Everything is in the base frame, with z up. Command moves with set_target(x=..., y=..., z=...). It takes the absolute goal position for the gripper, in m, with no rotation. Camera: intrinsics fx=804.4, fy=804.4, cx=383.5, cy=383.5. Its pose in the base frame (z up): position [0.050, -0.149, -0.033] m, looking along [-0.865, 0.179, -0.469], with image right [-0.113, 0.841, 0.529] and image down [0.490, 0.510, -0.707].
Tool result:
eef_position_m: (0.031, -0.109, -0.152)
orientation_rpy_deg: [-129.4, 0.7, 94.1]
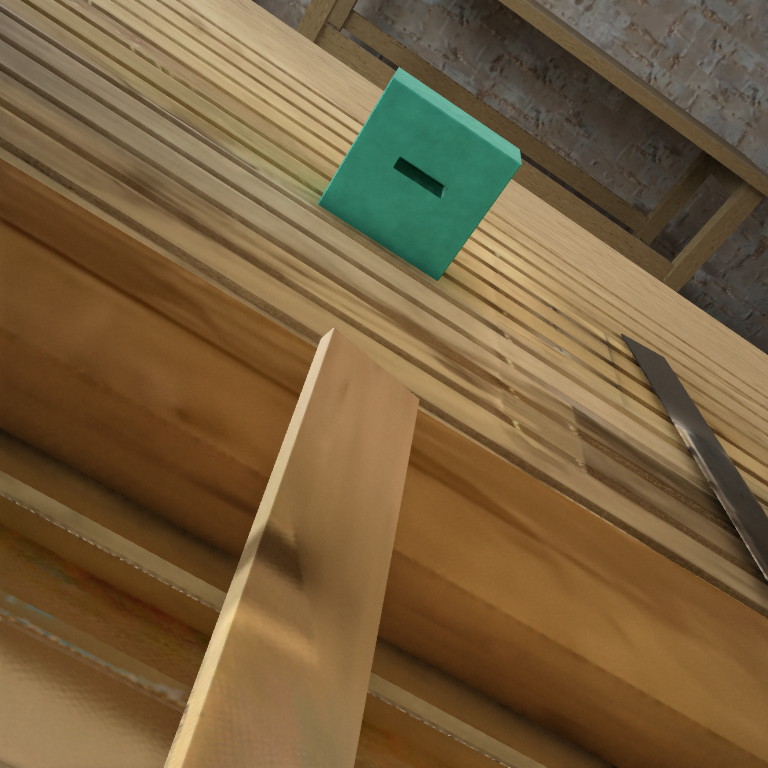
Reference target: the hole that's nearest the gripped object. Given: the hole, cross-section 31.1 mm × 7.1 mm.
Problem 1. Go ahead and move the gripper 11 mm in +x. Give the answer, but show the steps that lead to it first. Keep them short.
Now at (0.031, -0.109, -0.152)
Move by (0.011, 0.000, 0.000)
x: 0.031 + 0.011 = 0.042
y: -0.109 + 0.000 = -0.109
z: -0.152 + 0.000 = -0.152
Answer: set_target(x=0.042, y=-0.109, z=-0.152)
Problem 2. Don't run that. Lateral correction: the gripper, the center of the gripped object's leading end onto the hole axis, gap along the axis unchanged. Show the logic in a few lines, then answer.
Now at (0.031, -0.109, -0.152)
Move by (0.000, 0.005, -0.018)
x: 0.031 + 0.000 = 0.031
y: -0.109 + 0.005 = -0.104
z: -0.152 - 0.018 = -0.170
Answer: set_target(x=0.031, y=-0.104, z=-0.170)
